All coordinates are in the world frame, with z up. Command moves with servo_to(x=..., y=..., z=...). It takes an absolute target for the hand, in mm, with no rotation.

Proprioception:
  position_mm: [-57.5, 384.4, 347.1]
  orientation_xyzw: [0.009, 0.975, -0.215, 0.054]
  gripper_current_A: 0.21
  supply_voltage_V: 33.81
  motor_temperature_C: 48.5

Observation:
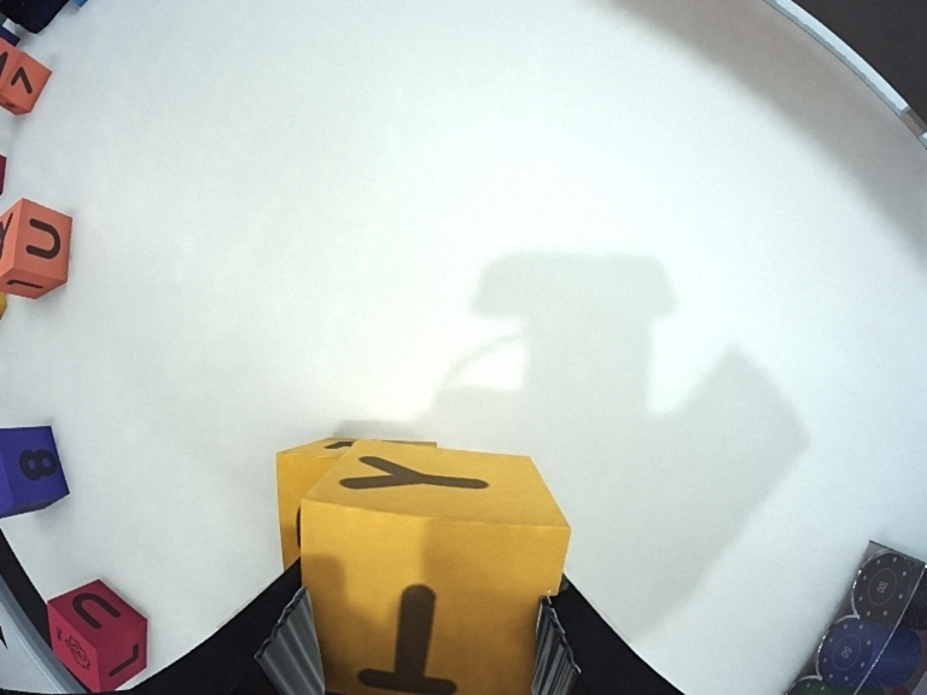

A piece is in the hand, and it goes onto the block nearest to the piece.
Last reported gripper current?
0.21 A
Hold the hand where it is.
servo_to(x=-57.5, y=384.4, z=347.1)
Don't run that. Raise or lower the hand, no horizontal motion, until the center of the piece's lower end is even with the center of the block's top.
servo_to(x=-57.5, y=384.4, z=337.3)
